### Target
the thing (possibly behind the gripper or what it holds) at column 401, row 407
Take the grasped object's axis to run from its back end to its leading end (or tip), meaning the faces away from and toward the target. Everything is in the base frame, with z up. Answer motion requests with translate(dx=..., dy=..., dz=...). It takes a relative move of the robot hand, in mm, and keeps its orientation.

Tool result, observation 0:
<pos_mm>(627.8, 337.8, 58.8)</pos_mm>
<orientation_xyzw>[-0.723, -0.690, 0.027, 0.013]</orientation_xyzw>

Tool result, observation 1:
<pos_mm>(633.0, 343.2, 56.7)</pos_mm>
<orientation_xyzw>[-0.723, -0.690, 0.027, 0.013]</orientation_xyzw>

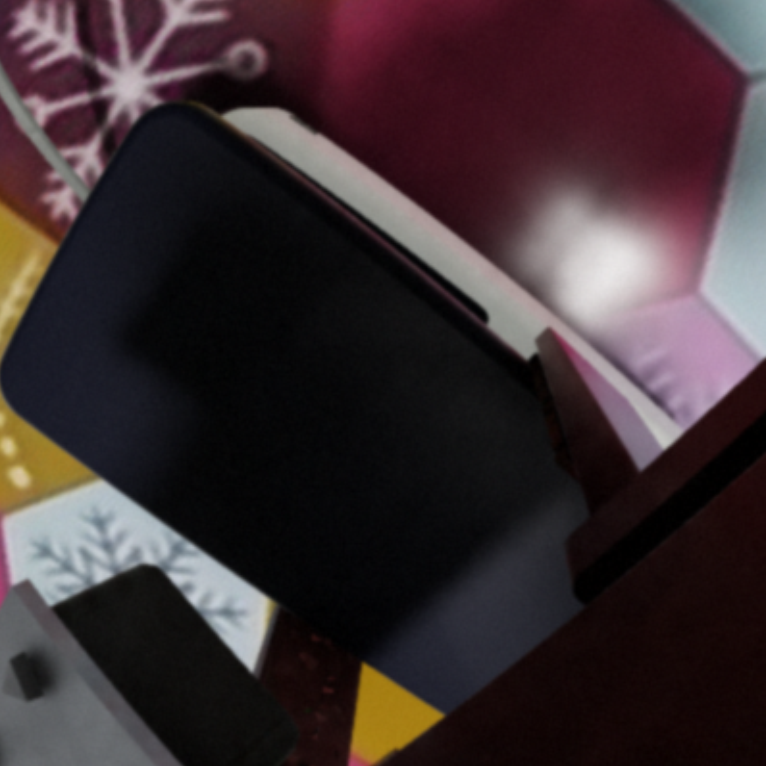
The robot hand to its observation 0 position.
translate(dx=-5.2, dy=-5.4, dz=2.1)

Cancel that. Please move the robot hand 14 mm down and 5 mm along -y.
translate(dx=0.0, dy=-5.0, dz=-14.0)
